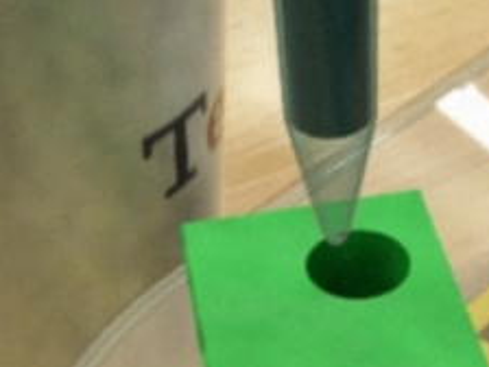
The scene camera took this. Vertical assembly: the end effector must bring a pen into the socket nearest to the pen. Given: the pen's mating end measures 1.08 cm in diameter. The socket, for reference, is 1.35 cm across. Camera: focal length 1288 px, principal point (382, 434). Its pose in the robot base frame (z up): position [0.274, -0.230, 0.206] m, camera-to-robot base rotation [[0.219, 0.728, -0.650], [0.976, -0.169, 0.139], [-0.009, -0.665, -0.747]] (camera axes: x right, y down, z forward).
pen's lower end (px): (335, 240)
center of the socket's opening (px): (358, 263)
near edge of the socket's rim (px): (359, 299)
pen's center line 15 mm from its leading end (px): (331, 137)
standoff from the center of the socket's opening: 6.5 mm
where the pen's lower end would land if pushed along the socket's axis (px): (337, 279)
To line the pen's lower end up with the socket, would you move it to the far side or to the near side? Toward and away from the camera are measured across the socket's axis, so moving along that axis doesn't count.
far side
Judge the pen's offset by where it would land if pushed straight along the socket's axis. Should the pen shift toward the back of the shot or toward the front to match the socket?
Toward the back
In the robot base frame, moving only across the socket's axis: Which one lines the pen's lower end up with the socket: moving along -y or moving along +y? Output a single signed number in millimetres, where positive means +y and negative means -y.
+3.2
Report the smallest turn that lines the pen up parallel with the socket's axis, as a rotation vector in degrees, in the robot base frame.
[0, 0, 0]
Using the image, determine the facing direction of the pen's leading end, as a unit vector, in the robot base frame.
[0.01, -0.01, -1.00]
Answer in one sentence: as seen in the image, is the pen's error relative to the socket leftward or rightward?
Its error is leftward.
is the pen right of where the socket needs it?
no
